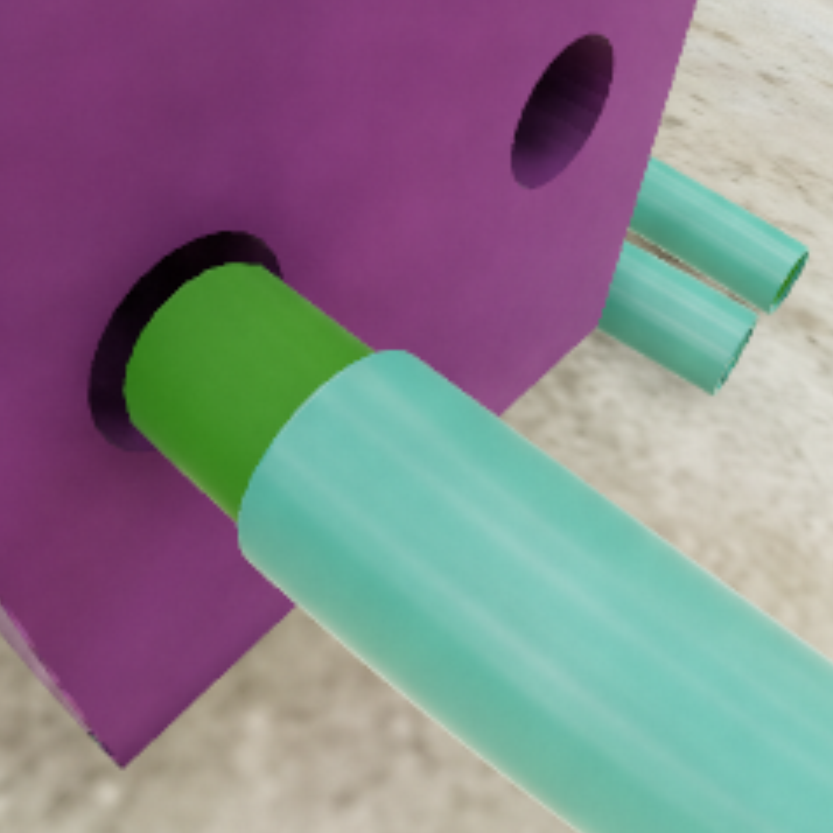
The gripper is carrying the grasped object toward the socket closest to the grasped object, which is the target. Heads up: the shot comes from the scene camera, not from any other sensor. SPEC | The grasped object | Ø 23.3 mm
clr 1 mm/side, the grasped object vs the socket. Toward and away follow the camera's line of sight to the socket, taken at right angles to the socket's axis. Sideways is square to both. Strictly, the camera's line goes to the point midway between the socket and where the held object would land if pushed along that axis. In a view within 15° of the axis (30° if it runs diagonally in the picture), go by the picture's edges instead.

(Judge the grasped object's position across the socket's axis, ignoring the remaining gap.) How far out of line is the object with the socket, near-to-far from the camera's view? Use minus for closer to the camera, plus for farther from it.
-1.7 mm
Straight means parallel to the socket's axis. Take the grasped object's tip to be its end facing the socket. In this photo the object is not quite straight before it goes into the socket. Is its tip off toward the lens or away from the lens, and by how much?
Toward the lens, 2°
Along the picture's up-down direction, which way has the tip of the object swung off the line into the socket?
Upward
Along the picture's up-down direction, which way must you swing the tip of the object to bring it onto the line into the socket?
Downward
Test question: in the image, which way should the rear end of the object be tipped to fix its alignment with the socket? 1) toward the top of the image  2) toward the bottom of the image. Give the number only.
1
